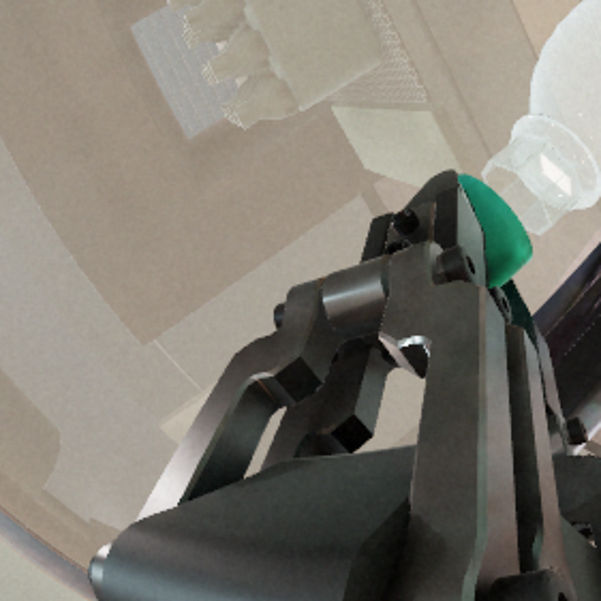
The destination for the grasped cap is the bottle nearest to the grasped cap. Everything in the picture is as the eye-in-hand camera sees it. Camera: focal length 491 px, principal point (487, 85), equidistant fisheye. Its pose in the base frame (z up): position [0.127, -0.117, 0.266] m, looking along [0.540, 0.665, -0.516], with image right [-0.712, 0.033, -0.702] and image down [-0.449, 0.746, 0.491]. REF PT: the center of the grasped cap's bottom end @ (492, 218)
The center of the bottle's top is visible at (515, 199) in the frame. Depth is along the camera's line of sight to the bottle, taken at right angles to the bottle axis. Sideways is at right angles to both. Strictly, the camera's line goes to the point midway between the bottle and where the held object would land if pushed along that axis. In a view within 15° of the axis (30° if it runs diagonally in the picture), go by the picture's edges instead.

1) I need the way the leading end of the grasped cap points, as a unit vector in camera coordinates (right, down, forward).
[0.72, -0.49, 0.49]
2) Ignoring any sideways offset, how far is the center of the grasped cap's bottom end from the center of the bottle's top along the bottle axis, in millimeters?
5 mm
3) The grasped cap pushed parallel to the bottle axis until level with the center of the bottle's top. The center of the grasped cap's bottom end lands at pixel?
(506, 206)
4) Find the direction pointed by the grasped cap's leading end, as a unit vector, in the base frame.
[-0.03, -0.02, -1.00]
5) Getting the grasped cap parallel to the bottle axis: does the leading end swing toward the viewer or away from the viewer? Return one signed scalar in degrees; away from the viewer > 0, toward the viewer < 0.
2
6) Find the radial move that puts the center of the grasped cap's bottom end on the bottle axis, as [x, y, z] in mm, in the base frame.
[-3.2, -6.7, 0.0]
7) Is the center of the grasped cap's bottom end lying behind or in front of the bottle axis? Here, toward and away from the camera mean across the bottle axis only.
behind
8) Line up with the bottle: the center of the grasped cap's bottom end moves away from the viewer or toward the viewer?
toward
